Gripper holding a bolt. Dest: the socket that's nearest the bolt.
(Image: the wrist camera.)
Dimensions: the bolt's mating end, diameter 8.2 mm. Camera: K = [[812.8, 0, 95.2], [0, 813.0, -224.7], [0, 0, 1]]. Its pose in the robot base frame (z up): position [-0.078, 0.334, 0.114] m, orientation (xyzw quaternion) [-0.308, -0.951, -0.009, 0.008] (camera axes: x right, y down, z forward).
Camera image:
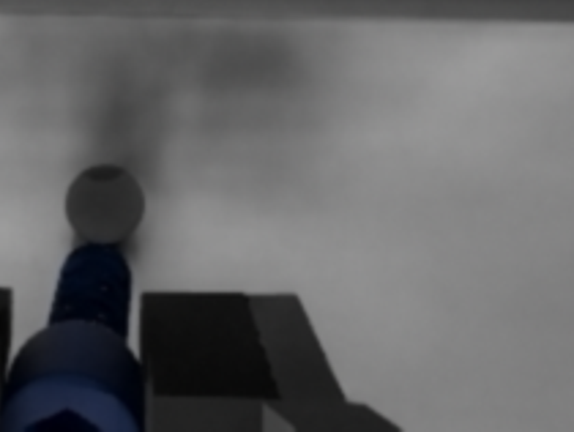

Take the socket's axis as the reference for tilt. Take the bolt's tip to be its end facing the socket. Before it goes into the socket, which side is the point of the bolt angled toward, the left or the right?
It's angled toward the right.
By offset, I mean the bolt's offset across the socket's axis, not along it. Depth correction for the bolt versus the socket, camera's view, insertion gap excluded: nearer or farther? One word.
nearer
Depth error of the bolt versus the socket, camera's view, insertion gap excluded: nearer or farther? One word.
farther
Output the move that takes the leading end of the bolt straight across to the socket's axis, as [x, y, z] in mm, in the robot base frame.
[-5.4, -5.6, 0.0]
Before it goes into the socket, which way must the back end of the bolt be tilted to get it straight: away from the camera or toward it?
The back end must be tilted 6° away from the camera.
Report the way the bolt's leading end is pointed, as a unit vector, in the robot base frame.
[-0.02, 0.15, -0.99]
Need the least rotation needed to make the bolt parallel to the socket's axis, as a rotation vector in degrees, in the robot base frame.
[-8, -1, 0]
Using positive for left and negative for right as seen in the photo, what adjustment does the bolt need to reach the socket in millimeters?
-1 mm
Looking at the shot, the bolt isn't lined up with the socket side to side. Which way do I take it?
Right
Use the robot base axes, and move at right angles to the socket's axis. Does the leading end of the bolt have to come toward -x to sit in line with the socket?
Yes
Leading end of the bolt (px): (96, 277)
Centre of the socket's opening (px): (105, 204)
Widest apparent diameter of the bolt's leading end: 77 px
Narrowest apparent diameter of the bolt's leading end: 70 px
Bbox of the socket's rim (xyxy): [66, 165, 144, 243]
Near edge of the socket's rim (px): (103, 165)
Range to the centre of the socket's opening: 10.6 cm
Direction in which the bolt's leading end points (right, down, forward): [0.08, 0.09, 0.99]
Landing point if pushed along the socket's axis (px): (95, 270)
